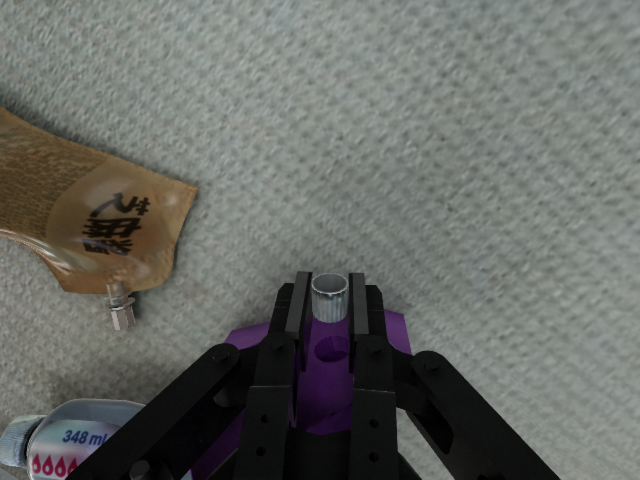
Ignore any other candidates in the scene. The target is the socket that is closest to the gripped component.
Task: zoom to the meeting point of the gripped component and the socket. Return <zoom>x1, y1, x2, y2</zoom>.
<zoom>270, 260, 390, 380</zoom>
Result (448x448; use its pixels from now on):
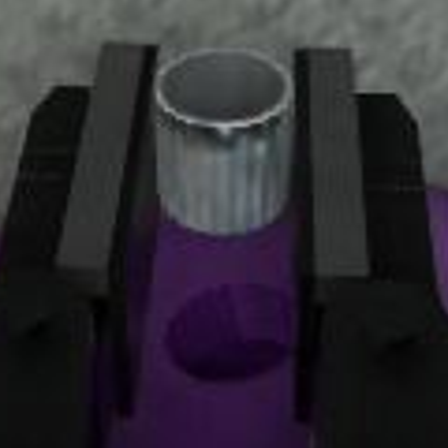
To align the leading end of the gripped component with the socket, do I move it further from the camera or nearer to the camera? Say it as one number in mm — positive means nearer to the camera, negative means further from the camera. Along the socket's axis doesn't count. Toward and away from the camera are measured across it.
4
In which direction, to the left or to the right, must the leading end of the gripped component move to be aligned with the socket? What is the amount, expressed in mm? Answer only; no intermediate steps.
Left, 2 mm
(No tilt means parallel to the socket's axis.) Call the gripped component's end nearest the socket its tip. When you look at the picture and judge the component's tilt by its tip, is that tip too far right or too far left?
The tip is too far left.
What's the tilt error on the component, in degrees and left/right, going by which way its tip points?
9.6° left
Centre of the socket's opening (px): (233, 330)
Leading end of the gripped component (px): (223, 197)
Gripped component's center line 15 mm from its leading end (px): (223, 90)
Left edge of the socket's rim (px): (164, 345)
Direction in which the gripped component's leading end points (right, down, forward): [0.02, 0.88, 0.47]
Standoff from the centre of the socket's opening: 16 mm
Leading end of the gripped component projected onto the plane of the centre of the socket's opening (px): (246, 301)
